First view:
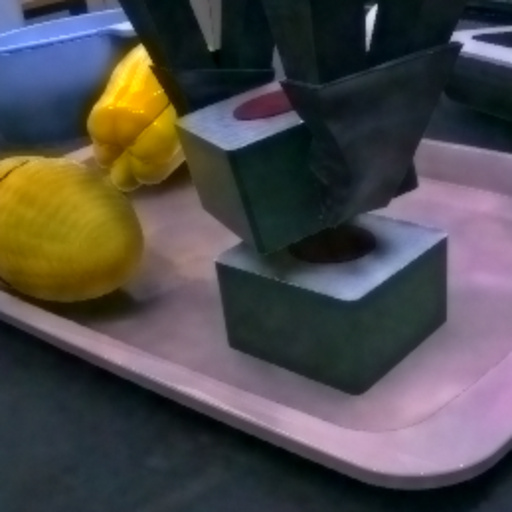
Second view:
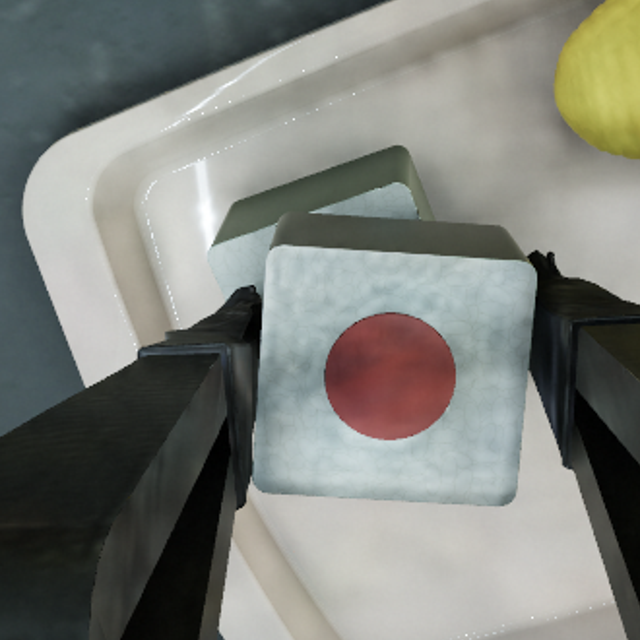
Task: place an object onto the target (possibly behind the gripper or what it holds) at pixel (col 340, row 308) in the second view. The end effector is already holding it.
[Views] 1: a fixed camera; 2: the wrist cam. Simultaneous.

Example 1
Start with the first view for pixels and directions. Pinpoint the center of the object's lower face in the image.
x=304, y=198
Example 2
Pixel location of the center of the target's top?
x=332, y=241
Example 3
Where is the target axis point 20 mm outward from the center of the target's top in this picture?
x=324, y=149
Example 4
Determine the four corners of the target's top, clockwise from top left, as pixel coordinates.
x=207, y=256, x=316, y=198, x=453, y=229, x=353, y=300
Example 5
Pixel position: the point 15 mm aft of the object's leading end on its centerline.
x=286, y=132
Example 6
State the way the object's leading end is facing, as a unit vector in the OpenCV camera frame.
[0.25, 0.78, 0.57]
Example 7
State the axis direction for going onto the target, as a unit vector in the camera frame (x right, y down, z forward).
[0.09, 0.82, 0.57]
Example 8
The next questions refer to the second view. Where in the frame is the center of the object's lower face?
x=386, y=325
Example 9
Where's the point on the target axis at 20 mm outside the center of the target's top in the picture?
x=332, y=371
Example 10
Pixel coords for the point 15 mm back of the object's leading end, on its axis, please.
x=391, y=360
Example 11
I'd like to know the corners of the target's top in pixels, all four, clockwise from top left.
x=200, y=250, x=406, y=179, x=478, y=365, x=280, y=427
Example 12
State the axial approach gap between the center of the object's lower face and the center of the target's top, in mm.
7.7 mm
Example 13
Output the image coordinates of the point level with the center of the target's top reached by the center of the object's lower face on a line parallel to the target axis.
x=387, y=303
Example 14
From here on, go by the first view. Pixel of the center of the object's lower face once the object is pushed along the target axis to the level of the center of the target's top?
x=308, y=231
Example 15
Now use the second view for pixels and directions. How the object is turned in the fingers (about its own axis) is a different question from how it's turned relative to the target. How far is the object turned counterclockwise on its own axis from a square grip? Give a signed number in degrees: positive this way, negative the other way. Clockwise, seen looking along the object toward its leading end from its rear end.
-7
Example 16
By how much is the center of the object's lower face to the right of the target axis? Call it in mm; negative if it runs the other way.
+7.9
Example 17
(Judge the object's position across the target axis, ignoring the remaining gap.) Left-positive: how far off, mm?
-7.9 mm
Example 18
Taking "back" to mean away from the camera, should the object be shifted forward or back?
back
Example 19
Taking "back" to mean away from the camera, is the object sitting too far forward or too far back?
too far forward
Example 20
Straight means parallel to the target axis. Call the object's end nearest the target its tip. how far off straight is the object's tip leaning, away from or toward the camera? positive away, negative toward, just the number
+9°
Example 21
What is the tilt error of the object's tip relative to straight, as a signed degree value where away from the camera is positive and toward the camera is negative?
+9°
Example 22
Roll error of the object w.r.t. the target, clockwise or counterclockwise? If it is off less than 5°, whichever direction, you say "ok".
Clockwise
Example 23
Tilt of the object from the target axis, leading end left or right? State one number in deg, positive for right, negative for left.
-3
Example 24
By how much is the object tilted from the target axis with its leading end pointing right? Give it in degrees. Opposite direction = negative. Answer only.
-3
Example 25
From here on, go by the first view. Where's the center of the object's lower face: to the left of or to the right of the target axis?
Left
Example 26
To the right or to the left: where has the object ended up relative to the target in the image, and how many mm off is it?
To the left, 4.9 mm
